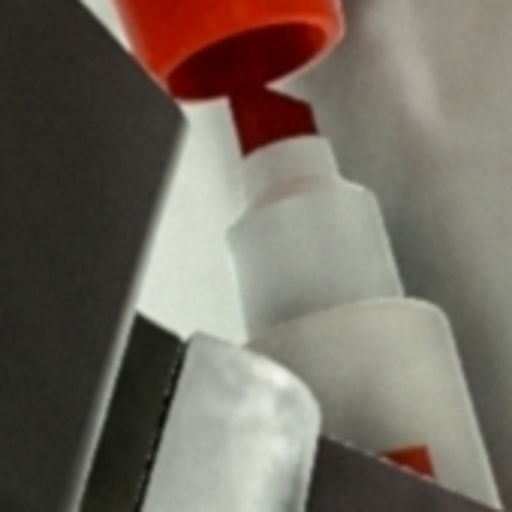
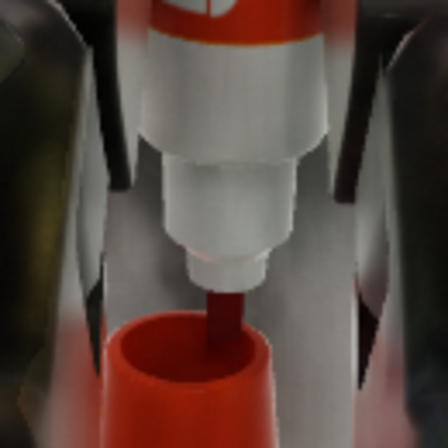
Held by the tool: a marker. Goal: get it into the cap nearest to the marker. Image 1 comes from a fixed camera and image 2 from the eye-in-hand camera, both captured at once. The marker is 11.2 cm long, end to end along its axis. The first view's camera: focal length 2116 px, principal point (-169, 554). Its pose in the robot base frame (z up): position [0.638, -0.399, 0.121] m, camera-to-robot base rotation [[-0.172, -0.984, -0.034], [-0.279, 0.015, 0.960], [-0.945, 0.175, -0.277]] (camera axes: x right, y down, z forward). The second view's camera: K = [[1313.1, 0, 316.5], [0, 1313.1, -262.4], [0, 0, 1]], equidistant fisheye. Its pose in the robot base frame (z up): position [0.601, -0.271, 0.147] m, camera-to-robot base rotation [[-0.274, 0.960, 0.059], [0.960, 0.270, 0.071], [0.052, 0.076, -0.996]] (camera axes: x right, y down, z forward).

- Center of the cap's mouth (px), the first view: (244, 62)
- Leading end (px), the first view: (254, 86)
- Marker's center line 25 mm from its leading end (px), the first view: (335, 403)
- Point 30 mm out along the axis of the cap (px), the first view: (358, 450)
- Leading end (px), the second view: (224, 331)
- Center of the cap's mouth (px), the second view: (188, 347)
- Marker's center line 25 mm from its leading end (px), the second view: (232, 80)
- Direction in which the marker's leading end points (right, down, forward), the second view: [-0.05, 0.99, 0.11]
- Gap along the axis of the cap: 0.6 mm
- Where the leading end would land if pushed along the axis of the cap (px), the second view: (224, 337)
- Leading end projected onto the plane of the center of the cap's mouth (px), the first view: (251, 78)
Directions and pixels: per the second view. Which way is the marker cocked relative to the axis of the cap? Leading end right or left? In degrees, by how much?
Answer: 0°
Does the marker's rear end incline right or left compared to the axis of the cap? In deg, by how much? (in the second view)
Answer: 0°
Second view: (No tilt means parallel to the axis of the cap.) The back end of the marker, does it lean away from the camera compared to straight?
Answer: No
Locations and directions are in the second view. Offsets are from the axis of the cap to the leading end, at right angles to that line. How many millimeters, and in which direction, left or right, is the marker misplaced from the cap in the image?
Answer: 3.2 mm, right
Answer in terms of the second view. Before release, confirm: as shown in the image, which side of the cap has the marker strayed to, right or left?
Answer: Right
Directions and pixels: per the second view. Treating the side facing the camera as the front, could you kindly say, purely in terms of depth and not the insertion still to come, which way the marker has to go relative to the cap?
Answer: Toward the front
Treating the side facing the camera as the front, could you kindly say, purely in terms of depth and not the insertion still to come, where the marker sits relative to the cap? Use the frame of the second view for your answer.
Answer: Behind it
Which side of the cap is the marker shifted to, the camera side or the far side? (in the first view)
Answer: The far side, 3.8 mm.
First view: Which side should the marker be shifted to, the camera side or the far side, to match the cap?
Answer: The camera side, 3.8 mm.
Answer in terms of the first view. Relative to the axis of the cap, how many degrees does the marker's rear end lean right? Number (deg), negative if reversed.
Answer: -2
